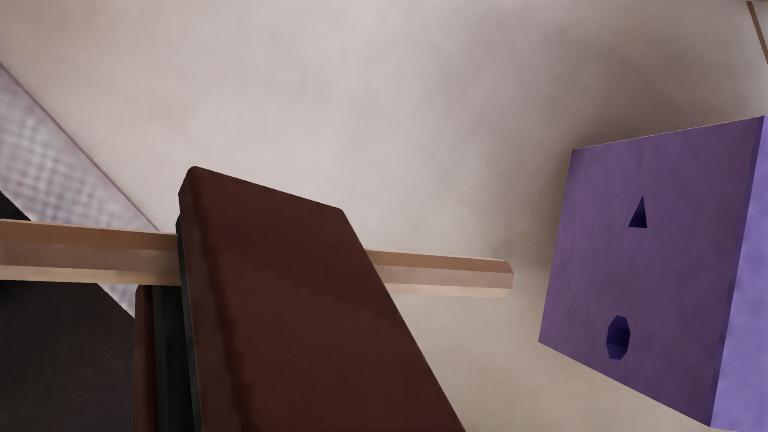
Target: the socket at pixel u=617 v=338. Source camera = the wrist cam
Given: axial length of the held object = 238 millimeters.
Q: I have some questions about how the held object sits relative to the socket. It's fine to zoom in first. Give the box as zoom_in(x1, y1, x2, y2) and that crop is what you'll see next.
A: zoom_in(358, 22, 768, 432)
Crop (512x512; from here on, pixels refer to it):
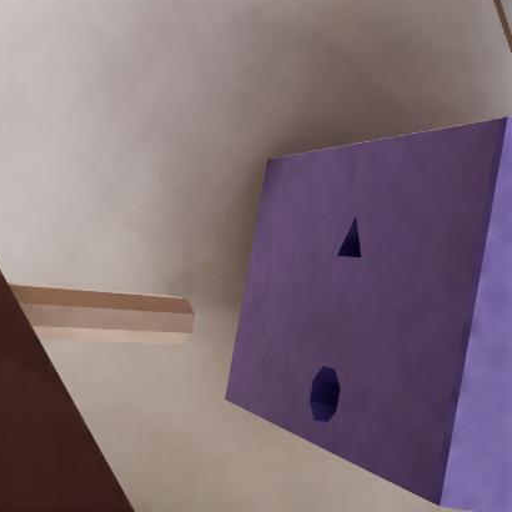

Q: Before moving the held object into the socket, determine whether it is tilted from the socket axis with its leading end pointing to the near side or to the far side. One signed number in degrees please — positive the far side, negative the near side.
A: 32.2

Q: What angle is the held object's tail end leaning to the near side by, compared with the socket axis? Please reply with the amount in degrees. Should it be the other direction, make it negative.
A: 32.2

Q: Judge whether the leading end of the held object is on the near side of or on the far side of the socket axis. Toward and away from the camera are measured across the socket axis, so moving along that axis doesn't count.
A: Near side

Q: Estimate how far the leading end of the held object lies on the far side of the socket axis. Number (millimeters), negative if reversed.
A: -7.7

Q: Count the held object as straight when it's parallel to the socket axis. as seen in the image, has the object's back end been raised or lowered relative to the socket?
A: it's been lowered.

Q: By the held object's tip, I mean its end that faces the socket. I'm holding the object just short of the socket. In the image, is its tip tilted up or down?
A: Up
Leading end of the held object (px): [175, 319]
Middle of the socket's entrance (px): [324, 394]
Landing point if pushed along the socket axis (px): [358, 351]
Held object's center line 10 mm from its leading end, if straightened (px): [106, 307]
